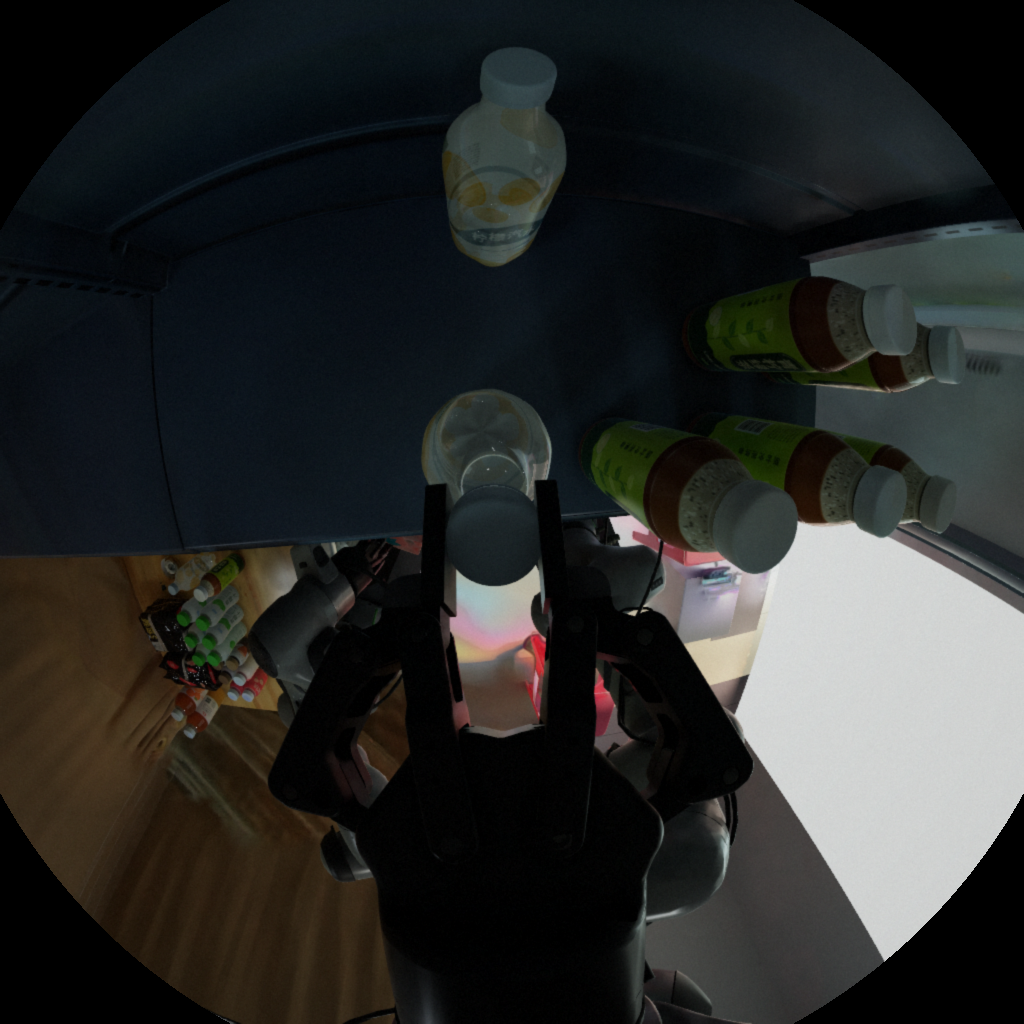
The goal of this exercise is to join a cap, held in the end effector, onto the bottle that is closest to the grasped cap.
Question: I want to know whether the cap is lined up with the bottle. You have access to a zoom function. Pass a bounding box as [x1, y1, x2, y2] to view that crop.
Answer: [410, 410, 620, 620]
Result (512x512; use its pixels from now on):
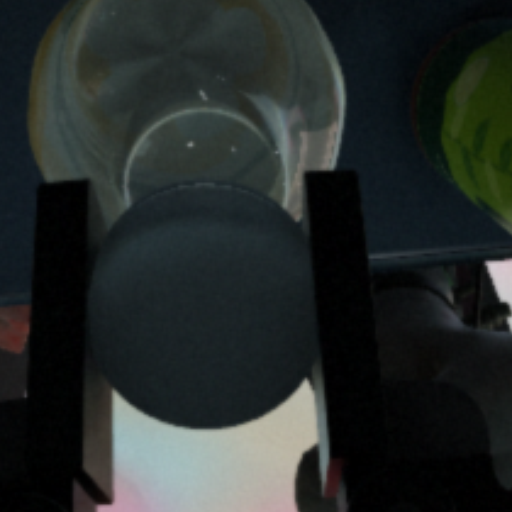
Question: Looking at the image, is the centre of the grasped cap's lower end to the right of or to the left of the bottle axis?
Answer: Left
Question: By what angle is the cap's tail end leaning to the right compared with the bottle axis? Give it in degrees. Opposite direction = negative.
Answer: -3
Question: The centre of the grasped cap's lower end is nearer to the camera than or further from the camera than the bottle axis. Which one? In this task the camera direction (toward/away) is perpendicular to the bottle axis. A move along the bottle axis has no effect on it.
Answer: Further
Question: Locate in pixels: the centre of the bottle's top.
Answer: [203, 188]
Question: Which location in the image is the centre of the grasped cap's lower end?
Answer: [206, 285]
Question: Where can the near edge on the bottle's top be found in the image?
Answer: [189, 101]
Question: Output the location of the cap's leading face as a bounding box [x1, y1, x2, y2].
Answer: [96, 177, 316, 385]
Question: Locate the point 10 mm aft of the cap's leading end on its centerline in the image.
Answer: [205, 312]
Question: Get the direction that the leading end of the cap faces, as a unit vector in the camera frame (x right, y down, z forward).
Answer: [-0.03, -0.30, 0.95]
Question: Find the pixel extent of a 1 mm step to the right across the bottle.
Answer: 7.1
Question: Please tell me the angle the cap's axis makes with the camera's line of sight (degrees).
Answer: 20
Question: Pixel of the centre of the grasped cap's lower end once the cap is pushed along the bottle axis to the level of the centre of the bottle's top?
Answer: [202, 262]
